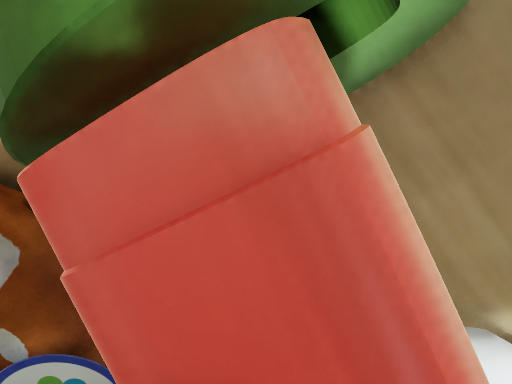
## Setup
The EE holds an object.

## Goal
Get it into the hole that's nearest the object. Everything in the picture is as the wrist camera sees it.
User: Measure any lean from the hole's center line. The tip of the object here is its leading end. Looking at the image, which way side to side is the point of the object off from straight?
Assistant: Left

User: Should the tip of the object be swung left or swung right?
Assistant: It should be swung right.

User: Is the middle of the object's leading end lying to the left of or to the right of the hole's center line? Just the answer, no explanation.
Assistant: left

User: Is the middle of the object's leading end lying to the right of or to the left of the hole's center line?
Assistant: left

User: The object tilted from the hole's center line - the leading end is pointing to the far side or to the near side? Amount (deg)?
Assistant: 12° to the near side

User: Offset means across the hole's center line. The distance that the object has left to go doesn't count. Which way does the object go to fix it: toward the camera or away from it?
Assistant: Away from the camera, 21.4 mm.

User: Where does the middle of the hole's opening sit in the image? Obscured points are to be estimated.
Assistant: (261, 73)

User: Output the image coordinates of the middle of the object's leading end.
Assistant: (154, 100)

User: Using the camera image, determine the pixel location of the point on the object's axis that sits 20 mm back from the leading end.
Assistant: (230, 250)

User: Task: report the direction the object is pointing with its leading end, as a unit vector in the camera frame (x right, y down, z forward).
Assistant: [-0.45, -0.89, -0.06]

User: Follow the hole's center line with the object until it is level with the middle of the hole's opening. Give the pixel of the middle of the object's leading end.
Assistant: (138, 61)
